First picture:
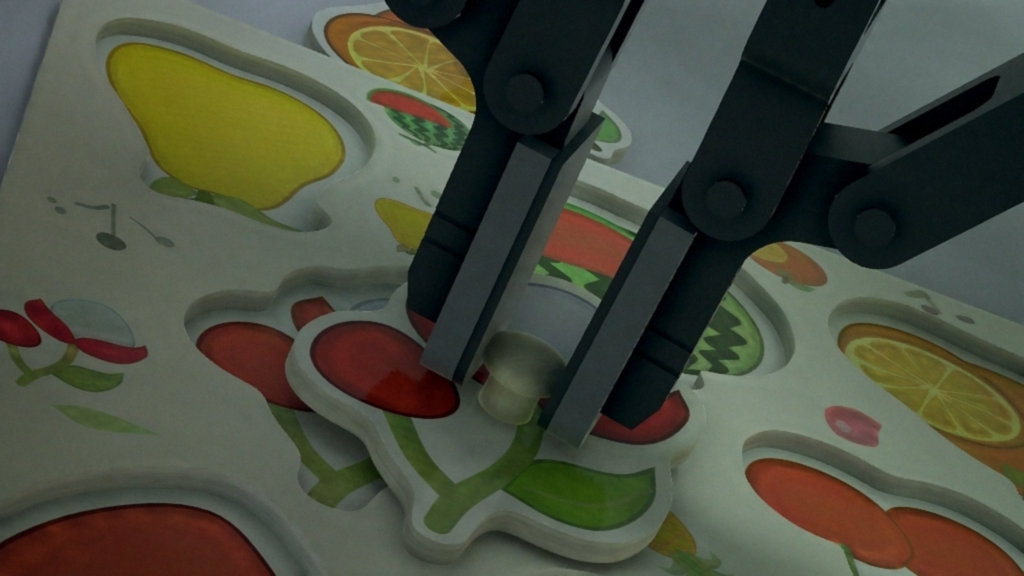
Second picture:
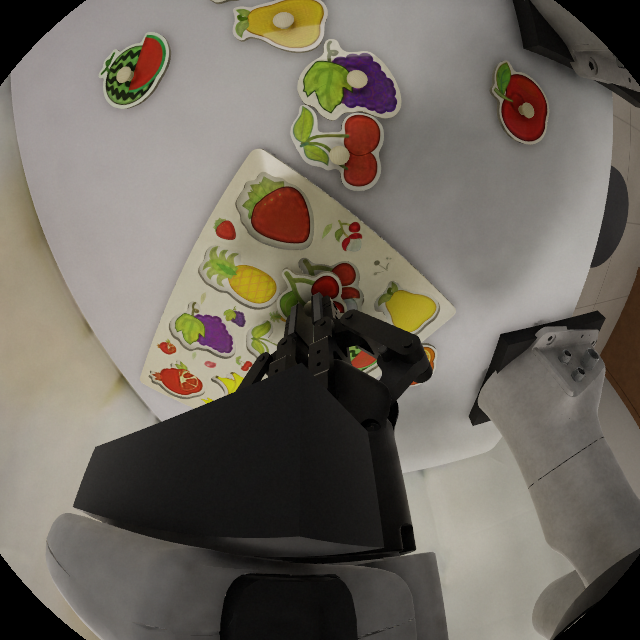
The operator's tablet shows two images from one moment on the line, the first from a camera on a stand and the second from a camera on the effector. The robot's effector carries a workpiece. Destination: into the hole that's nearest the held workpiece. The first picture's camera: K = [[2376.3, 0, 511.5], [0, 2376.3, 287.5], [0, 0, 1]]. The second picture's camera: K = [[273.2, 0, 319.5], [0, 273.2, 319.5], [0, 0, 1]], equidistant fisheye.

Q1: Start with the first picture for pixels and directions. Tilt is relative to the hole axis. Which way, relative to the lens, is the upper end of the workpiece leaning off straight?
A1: Toward the lens
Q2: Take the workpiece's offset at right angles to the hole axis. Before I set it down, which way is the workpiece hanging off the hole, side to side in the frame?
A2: Right
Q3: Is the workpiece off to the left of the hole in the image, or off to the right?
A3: It's off to the right.
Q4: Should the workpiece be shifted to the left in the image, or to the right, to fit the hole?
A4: It should be shifted to the left.
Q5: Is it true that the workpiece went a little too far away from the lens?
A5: No
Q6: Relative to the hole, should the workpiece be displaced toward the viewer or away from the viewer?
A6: Away from the viewer
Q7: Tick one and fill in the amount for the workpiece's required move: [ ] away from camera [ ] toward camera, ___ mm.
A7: Away from camera, 3 mm
